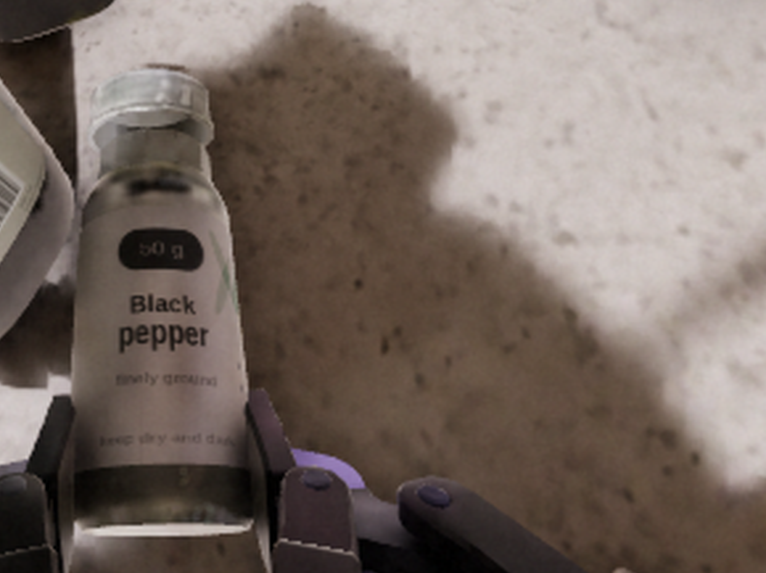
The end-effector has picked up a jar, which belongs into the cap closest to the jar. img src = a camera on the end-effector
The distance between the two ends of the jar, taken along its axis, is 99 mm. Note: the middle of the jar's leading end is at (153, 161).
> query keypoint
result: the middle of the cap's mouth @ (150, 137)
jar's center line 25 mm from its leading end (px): (155, 229)
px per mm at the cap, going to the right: 3.0
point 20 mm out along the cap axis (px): (152, 193)
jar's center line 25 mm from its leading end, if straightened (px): (156, 235)
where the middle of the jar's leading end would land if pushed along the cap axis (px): (152, 140)

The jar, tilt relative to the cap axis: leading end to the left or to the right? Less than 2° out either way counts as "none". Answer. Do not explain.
none

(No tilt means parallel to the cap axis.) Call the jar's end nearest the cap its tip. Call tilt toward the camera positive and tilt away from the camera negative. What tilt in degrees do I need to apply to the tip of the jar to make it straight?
+11°

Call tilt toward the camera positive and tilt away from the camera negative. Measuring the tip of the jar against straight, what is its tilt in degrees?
-11°

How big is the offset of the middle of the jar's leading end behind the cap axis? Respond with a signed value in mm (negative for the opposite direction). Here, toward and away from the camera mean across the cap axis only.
2.3
